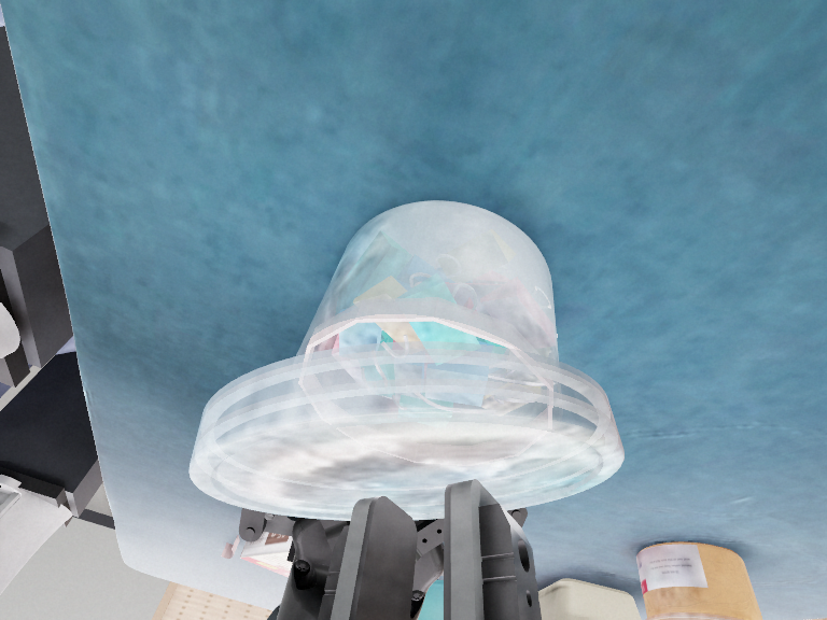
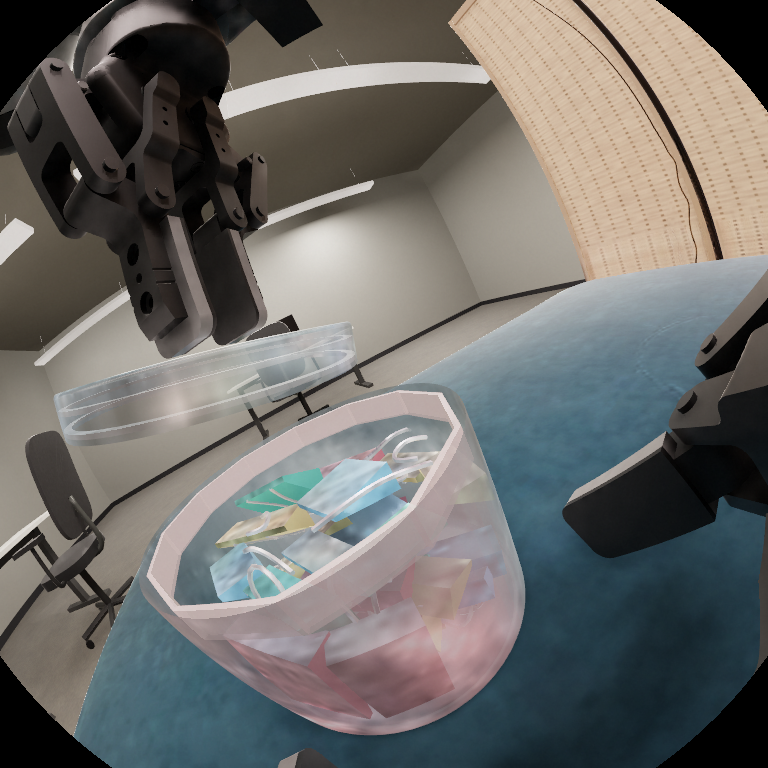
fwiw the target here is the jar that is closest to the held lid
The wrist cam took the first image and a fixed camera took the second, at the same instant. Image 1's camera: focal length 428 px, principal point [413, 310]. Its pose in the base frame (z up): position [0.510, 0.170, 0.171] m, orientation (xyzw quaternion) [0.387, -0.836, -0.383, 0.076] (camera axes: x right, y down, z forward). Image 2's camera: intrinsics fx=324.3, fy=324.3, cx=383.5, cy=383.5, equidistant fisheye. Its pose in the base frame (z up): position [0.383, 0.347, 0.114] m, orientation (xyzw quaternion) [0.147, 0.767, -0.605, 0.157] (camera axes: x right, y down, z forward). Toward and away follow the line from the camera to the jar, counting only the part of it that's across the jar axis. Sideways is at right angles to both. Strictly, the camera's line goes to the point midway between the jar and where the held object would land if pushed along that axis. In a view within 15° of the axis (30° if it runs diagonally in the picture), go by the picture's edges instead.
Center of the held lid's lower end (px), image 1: [408, 438]
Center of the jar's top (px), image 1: [422, 405]
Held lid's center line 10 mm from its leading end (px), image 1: [409, 477]
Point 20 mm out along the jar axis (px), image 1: [413, 457]
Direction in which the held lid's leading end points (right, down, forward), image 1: [-0.04, -0.82, 0.57]
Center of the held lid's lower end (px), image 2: [208, 389]
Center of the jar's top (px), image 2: [287, 473]
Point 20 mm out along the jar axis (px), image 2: [249, 408]
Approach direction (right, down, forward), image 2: [0.42, 0.88, 0.22]
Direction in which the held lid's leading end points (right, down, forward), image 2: [0.16, 0.97, 0.21]
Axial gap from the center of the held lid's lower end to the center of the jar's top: 29.4 mm
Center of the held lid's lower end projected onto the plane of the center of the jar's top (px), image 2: [251, 464]
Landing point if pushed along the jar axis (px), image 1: [424, 353]
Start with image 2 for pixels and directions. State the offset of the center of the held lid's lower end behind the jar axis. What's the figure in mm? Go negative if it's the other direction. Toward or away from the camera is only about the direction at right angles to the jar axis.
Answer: 29.0
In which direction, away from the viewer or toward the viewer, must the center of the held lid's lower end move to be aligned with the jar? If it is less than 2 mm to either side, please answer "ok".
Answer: Toward
